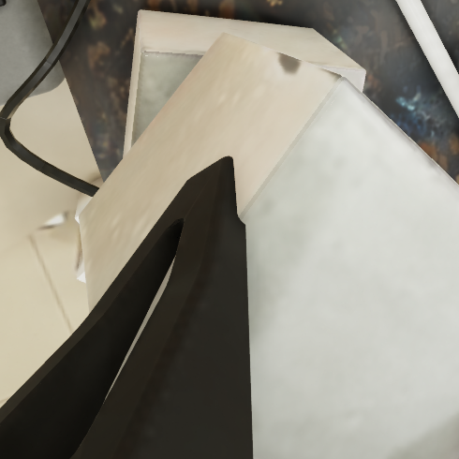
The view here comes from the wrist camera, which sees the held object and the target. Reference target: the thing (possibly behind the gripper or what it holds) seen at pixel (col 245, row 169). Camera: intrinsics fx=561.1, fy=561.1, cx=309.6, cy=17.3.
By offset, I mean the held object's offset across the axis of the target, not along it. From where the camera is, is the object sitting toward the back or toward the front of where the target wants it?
front
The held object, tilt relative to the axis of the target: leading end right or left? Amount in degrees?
10 degrees left
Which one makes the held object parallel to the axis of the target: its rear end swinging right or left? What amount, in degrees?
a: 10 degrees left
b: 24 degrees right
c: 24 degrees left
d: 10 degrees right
a
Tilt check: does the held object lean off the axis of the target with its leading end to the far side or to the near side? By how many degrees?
5 degrees to the far side
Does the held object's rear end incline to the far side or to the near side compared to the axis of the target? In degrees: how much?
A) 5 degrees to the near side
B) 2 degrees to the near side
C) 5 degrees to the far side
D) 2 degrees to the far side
A
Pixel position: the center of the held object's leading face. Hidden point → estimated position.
[249, 185]
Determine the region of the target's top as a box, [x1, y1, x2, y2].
[115, 51, 368, 276]
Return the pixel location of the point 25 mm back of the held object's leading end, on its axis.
[277, 215]
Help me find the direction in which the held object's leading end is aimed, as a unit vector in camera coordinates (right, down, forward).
[-0.42, -0.08, 0.90]
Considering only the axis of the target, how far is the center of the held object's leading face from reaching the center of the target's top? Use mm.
16 mm
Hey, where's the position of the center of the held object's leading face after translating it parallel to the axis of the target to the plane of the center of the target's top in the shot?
[240, 162]
